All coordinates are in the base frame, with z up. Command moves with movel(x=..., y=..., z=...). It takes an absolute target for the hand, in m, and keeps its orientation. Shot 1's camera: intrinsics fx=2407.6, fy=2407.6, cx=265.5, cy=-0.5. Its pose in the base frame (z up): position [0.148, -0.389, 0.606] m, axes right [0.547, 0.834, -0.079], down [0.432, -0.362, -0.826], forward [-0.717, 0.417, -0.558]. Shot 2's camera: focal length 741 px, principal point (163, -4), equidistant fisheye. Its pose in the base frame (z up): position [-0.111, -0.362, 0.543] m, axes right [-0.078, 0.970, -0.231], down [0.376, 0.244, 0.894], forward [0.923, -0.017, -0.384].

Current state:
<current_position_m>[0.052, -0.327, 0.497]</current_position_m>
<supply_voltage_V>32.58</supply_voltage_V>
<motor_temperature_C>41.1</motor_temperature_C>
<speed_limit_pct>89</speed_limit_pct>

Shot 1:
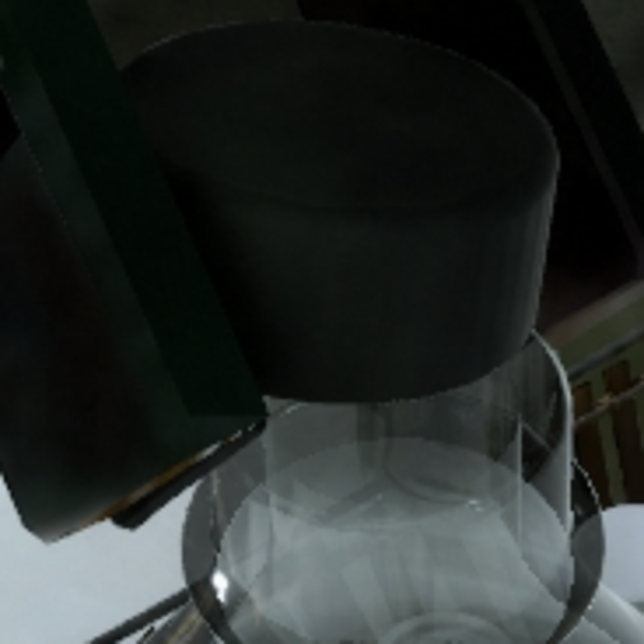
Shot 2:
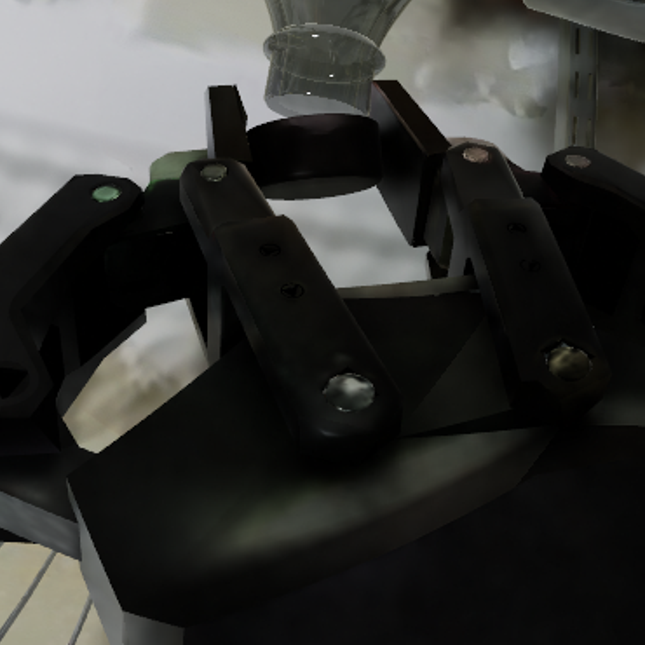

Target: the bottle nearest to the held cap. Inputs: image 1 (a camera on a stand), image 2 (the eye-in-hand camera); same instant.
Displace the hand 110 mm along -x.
movel(x=-0.058, y=-0.327, z=0.497)

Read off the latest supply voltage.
32.58 V
